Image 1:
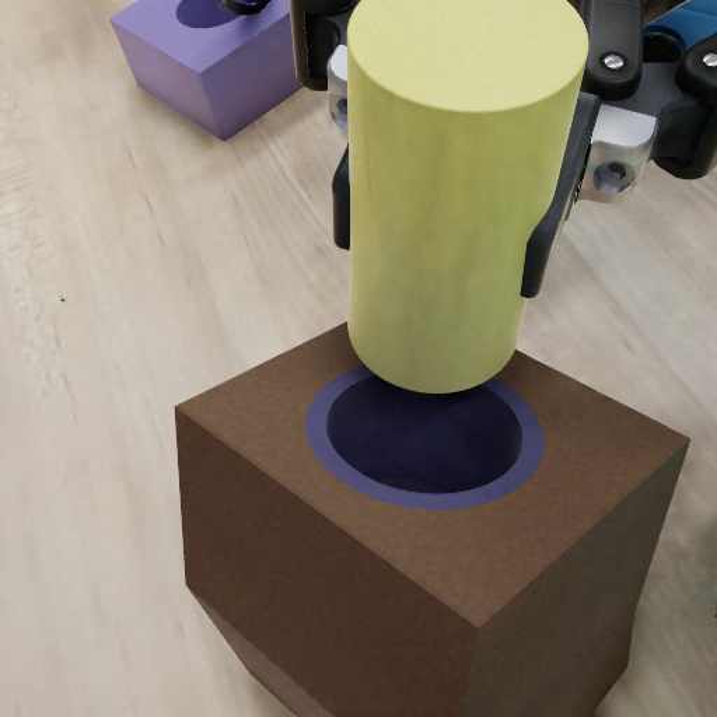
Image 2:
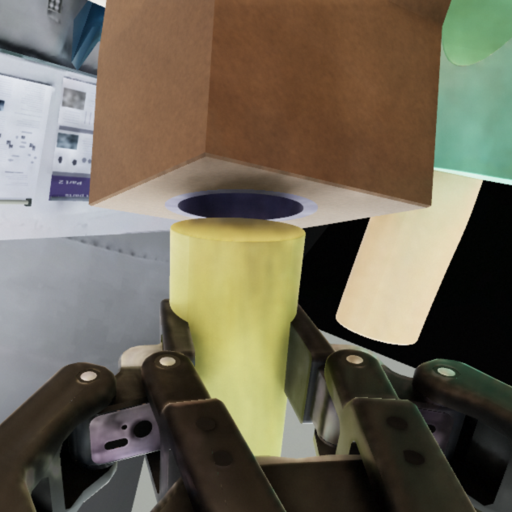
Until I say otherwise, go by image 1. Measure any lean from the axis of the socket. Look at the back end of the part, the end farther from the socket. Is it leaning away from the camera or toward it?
Toward it

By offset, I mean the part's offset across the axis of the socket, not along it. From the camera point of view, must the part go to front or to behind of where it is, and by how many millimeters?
To front, 24 mm

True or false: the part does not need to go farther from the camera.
True

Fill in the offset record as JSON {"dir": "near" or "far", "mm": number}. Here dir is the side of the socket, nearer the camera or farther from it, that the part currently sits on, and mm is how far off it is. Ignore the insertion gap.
{"dir": "far", "mm": 24}
